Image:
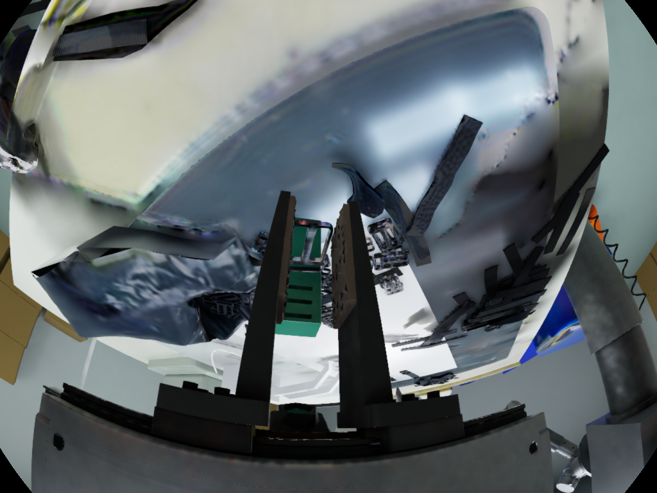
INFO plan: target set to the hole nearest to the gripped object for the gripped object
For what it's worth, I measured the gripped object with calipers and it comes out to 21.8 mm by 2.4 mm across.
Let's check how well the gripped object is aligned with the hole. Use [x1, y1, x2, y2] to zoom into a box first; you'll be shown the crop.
[230, 190, 360, 320]
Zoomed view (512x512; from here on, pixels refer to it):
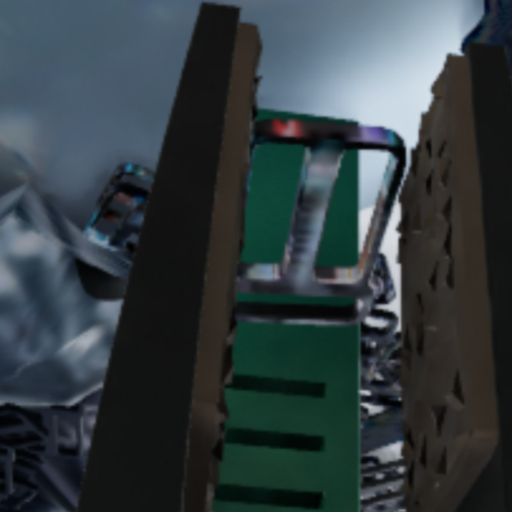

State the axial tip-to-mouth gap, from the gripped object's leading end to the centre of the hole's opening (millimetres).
33.9

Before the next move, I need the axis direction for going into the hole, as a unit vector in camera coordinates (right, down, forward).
[-0.20, 0.64, 0.74]

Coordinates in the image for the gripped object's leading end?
(286, 318)

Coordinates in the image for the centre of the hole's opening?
(256, 438)

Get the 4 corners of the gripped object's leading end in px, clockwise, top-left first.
(209, 307), (361, 313), (363, 327), (209, 322)

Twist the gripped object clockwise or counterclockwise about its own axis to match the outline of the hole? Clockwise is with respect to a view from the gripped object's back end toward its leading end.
Clockwise

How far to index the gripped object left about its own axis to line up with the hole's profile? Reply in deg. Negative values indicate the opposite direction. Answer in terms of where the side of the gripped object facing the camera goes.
5

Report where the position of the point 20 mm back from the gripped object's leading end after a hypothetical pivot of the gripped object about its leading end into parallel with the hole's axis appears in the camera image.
(306, 223)

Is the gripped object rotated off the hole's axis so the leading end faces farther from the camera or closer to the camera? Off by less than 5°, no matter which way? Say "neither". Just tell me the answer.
neither

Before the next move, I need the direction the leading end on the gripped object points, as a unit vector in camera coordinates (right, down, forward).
[-0.20, 0.65, 0.73]

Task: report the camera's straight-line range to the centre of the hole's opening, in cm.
17.1 cm

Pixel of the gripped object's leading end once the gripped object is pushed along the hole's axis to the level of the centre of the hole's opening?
(262, 437)

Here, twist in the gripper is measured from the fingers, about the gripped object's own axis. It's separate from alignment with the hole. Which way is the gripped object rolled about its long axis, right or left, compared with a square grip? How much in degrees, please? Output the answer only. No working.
5° right
